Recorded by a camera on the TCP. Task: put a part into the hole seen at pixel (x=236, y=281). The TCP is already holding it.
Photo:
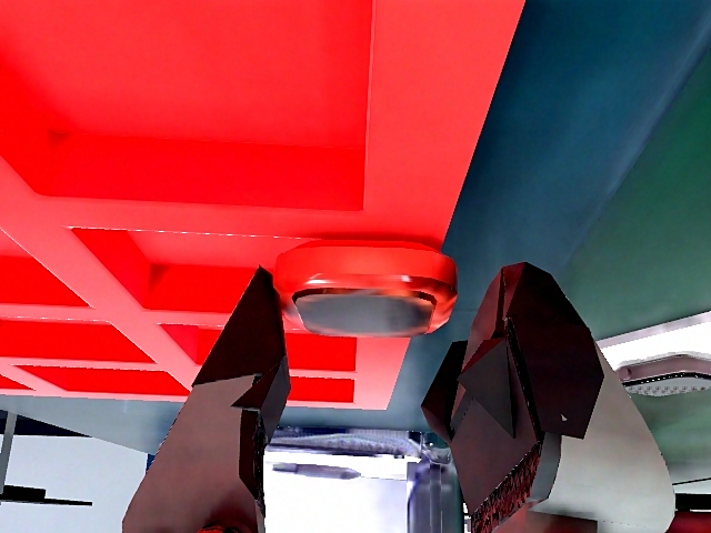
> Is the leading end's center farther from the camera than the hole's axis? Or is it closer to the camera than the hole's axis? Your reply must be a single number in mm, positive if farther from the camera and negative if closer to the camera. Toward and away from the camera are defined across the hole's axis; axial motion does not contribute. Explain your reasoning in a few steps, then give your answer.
Leading end at (366, 270), hole at (236, 281)
Gap along the axis ≈ 1.1 mm
Pushed straight in, it lands at (366, 264)
Its miss has a component of 24.8 px closer to the camera
Scale that way ≈ 1.6 px/mm
Offset = 24.8 / 1.6 = 15.5 mm
Answer: -15.5
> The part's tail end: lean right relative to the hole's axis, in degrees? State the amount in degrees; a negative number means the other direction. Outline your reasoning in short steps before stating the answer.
Leading end at (366, 270)
10 mm back along its center line: (364, 320)
If it were straight, that would be at (365, 320)
The difference has a component of 0.1 px right
At about 5.33 px/mm, that's 0.1 / 5.33 = 0.0 mm
Its tail end leans asin(0.0 / 10) = 0° that way
Answer: 0
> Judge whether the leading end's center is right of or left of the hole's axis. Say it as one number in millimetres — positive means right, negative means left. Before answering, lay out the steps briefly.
Leading end at (366, 270), hole at (236, 281)
Gap along the axis ≈ 1.1 mm
Pushed straight in, it lands at (366, 264)
Its miss has a component of 128.6 px right
Scale that way ≈ 5.0 px/mm
Offset = 128.6 / 5.0 = 25.7 mm
Answer: 25.7
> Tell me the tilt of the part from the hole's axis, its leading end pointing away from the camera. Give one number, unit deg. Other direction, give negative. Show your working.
Leading end at (366, 270)
10 mm back along its center line: (364, 320)
If it were straight, that would be at (365, 320)
The difference has a component of 0.3 px farther from the camera
At about 1.5 px/mm, that's 0.3 / 1.5 = 0.2 mm
Its tail end leans asin(0.2 / 10) = 1° that way, so its leading end points closer to the camera
Answer: -1
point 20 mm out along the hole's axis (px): (227, 376)
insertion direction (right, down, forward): [0.03, -0.94, 0.33]
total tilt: 1 degree
